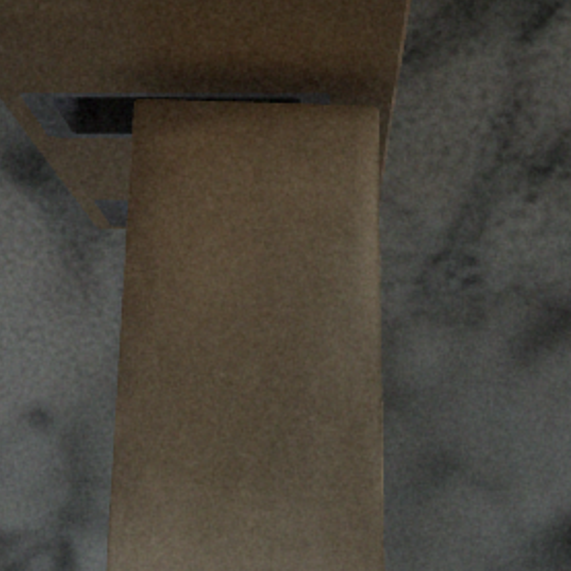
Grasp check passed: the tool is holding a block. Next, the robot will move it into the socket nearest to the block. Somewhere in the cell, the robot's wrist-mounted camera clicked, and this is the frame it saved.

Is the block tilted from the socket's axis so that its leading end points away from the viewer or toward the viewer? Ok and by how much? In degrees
8 degrees away

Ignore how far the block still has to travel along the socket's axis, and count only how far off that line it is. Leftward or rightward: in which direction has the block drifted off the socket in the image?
Rightward

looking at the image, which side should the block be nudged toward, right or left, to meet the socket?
left

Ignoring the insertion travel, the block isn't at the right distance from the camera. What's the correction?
Move it farther from the camera.

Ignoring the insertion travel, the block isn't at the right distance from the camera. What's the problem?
It's too close to the camera.

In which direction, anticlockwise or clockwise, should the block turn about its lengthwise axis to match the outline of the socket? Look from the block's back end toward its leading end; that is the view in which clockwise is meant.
anticlockwise

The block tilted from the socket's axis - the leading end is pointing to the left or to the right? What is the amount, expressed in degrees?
1 degree right
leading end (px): (254, 125)
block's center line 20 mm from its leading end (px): (250, 304)
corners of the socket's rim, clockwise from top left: (50, 97), (300, 97), (302, 134), (73, 133)
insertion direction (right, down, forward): [0.03, -0.96, 0.28]
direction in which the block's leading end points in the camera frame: [0.04, -0.91, 0.42]
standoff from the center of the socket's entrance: 0.42 cm
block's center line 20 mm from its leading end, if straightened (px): (251, 310)
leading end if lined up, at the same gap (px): (179, 151)
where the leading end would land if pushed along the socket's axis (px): (254, 88)
